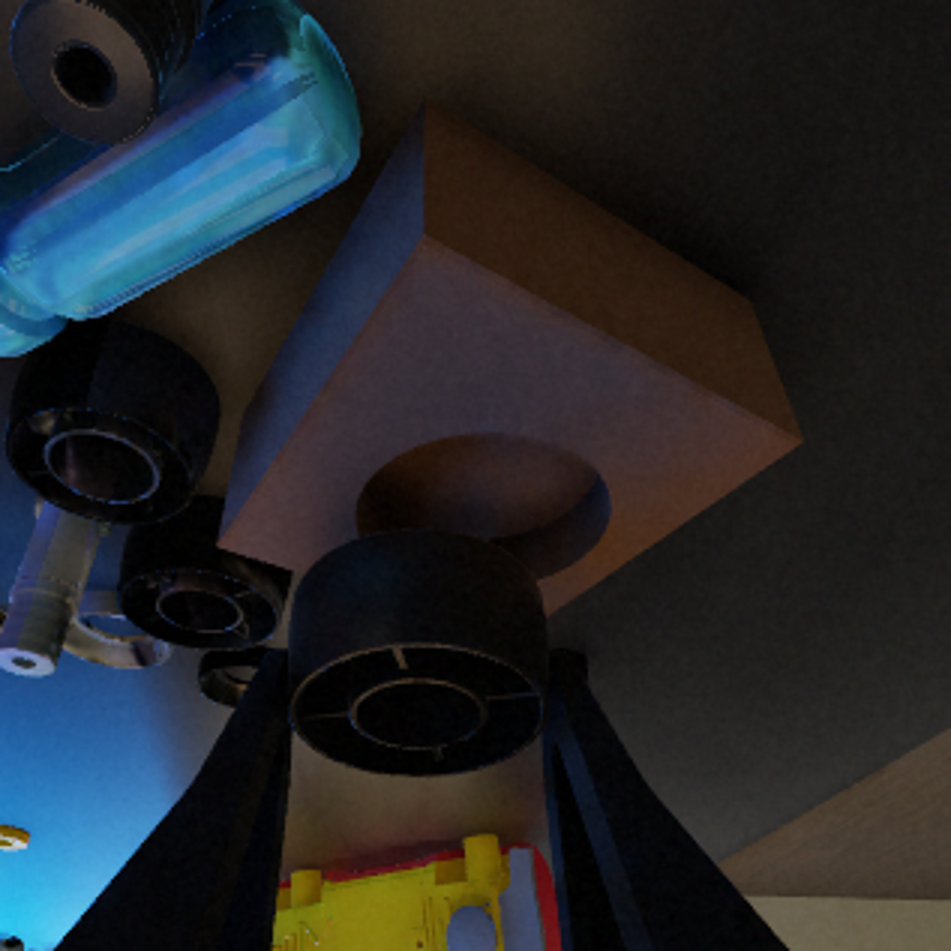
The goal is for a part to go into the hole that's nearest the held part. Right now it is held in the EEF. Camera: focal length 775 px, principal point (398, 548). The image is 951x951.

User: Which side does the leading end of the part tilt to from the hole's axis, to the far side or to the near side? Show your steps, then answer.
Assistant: If it were straight, the part would be seen about 59° from end-on
It's seen about 52° from end-on
Its tail end leans 59 - 52 = 7° to the near side, so its leading end points to the far side
Final answer: far side
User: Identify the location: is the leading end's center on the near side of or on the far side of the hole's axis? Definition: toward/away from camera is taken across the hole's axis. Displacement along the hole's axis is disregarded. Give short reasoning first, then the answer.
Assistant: Leading end at (417, 611), hole at (481, 521)
Gap along the axis ≈ 16.4 mm
Pushed straight in, it lands at (417, 541)
Its miss has a component of 18.5 px to the far side
Scale that way ≈ 3.03 px/mm
Offset = 18.5 / 3.03 = 6.1 mm
Final answer: far side
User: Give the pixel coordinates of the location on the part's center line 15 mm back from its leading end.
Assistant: (417, 678)
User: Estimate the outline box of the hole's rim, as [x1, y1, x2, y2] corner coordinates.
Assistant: [355, 433, 610, 590]
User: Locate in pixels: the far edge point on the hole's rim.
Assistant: (478, 590)
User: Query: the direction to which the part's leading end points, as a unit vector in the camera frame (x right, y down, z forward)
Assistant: [0.01, -0.74, 0.68]
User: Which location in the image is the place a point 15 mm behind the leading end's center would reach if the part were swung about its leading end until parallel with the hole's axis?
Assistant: (416, 684)
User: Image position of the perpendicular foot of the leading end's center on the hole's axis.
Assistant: (485, 593)
